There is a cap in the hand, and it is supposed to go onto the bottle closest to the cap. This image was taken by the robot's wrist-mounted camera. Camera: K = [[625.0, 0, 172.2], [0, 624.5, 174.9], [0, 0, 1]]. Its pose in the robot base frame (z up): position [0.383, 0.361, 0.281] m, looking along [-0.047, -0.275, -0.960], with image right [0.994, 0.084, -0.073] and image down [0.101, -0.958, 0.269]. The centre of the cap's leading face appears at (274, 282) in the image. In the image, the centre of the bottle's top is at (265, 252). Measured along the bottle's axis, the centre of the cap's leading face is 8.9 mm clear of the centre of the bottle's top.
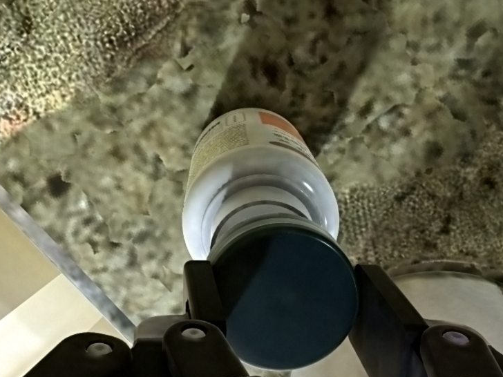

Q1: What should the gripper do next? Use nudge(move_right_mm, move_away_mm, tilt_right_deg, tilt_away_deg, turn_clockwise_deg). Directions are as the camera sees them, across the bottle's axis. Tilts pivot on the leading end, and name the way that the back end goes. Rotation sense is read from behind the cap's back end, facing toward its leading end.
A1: nudge(-1.1, -5.3, -4, 2, 0)

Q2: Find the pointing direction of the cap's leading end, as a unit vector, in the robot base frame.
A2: [-0.06, -0.05, -1.00]

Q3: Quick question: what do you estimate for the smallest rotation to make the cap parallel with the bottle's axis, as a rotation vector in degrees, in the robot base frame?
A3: [3, -3, 0]

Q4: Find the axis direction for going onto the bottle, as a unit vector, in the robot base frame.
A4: [0.00, 0.00, -1.00]

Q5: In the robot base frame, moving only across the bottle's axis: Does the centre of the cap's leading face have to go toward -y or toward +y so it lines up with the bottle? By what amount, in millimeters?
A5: 4.7 mm +y

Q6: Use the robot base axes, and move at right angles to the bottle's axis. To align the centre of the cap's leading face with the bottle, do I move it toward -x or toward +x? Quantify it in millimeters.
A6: 2.6 mm -x

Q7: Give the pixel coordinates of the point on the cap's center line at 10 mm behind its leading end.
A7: (280, 297)

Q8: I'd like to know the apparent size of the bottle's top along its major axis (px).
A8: 112

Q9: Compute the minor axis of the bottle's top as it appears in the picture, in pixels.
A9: 102

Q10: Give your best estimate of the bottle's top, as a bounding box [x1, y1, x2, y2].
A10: [209, 200, 321, 302]

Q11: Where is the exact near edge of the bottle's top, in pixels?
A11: (255, 200)

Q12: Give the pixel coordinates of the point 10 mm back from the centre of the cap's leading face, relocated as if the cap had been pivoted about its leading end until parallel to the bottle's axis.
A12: (277, 298)

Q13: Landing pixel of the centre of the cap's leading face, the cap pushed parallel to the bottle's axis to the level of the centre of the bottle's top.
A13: (272, 268)
